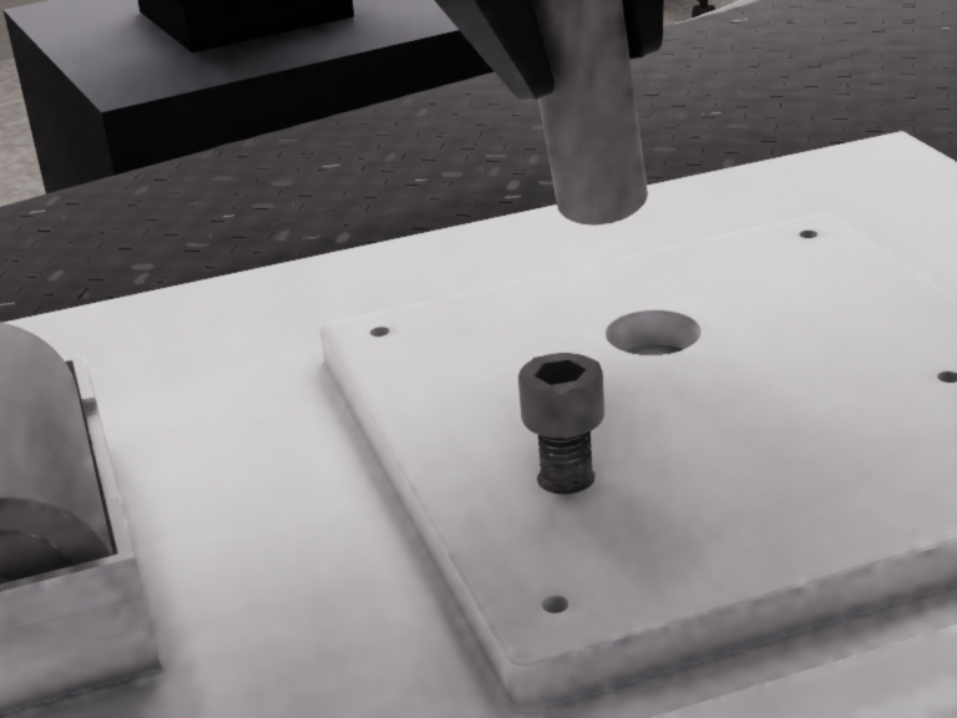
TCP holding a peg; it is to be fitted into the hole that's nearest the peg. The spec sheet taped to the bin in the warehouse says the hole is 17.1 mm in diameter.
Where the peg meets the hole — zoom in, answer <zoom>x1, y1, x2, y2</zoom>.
<zoom>310, 0, 820, 510</zoom>
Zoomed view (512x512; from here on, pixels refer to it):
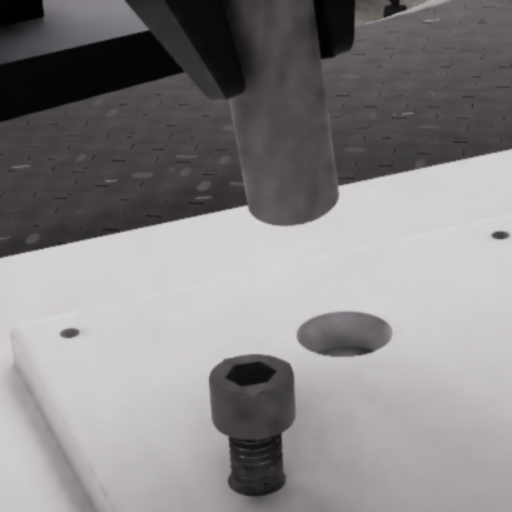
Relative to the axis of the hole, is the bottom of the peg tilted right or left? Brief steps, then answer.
Bottom at (293, 201)
30 mm back along its center line: (269, 49)
If it were straight, that would be at (286, 36)
The difference has a component of 16.5 px left
At about 6.06 px/mm, that's 16.5 / 6.06 = 2.7 mm
Its rear end leans asin(2.7 / 30) = 5° that way, so its bottom points right
Answer: Right
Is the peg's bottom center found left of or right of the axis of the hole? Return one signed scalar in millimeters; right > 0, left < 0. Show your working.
Bottom at (293, 201), hole at (344, 333)
Gap along the axis ≈ 25.3 mm
Pushed straight in, it lands at (299, 328)
Its miss has a component of 44.8 px left
Scale that way ≈ 5.49 px/mm
Offset = 44.8 / 5.49 = 8.2 mm
Answer: -8.2
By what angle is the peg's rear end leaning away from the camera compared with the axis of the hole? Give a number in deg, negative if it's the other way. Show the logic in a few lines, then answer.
If it were straight, the peg would be seen about 67° from end-on
It's seen about 57° from end-on
Its rear end leans 67 - 57 = 10° towards the camera, so its bottom points away from the camera
Answer: -10
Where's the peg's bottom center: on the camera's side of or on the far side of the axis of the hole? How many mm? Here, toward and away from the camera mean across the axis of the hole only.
Far side, 2.3 mm
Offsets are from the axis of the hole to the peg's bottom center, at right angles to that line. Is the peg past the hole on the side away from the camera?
Yes
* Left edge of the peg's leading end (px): (248, 207)
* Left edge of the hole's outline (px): (296, 334)
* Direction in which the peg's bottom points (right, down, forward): [0.18, 0.77, 0.61]
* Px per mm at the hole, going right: 5.5
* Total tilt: 11°
